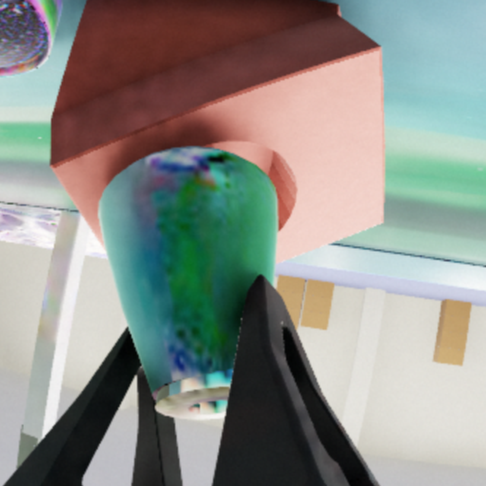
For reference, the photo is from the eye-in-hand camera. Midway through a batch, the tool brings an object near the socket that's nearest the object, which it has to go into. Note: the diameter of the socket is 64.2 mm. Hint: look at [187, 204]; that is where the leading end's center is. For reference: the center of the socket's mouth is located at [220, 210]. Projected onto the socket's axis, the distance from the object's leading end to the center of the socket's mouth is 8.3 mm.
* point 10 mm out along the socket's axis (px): [227, 227]
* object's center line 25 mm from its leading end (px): [193, 264]
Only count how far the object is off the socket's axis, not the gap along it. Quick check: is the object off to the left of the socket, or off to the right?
It's off to the left.
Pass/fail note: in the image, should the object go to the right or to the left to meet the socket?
To the right
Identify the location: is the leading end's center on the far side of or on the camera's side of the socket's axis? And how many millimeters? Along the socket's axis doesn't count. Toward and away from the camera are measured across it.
16.3 mm to the camera's side
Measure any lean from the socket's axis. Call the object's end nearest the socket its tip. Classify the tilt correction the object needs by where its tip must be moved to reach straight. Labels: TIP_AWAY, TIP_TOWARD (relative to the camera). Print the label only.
TIP_AWAY
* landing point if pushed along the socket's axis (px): [182, 190]
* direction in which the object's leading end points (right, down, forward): [-0.07, -0.82, 0.57]
